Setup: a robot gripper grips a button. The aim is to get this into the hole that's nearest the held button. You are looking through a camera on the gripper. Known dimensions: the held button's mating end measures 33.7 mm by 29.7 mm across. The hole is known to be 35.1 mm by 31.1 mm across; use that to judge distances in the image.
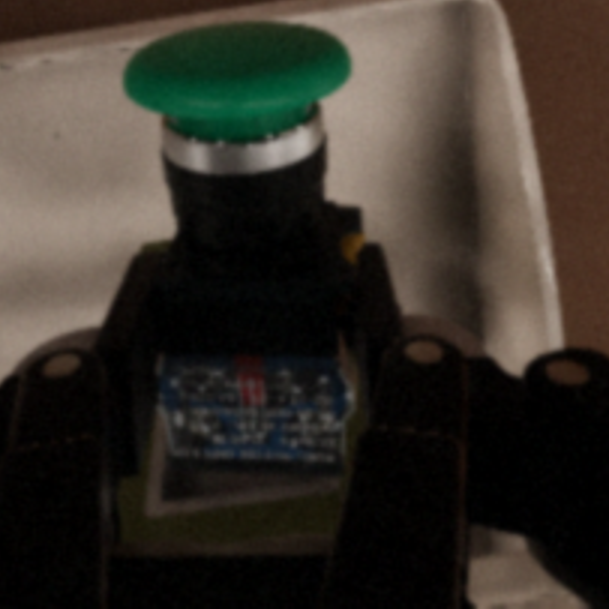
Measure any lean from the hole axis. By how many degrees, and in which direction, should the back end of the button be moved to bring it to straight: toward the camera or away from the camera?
8.2°, toward the camera

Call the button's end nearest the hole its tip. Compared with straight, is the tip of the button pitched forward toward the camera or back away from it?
The tip is pitched forward toward the camera.

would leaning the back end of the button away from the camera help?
no

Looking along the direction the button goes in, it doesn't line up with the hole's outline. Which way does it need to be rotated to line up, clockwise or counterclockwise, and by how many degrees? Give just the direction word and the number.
counterclockwise 7.2

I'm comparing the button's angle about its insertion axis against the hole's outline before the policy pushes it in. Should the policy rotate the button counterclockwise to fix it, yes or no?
Yes.

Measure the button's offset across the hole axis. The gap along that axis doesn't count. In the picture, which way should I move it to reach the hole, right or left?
left

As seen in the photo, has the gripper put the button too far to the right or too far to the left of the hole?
It has put it too far to the right.

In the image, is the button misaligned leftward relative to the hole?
No

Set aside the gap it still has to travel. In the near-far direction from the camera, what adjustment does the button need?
Move it farther from the camera.

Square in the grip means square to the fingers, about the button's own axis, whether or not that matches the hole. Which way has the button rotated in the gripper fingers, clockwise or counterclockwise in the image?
Clockwise

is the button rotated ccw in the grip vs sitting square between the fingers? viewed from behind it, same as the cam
no

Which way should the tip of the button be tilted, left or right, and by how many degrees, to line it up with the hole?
Right, 7.4 degrees

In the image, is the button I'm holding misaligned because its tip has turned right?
No
